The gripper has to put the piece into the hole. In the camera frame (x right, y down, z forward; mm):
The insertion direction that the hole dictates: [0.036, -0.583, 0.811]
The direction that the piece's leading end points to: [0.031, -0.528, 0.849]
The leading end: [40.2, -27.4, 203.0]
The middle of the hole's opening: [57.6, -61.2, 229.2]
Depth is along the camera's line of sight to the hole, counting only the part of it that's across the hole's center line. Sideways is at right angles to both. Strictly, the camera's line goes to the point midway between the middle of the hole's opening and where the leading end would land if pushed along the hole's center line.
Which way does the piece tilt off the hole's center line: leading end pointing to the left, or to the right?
left
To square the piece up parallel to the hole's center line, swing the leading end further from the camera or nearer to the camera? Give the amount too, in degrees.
3° nearer
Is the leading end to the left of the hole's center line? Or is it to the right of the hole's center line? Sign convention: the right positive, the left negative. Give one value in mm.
-19.6
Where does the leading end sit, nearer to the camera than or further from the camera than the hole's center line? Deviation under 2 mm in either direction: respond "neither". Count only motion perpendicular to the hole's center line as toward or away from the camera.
further
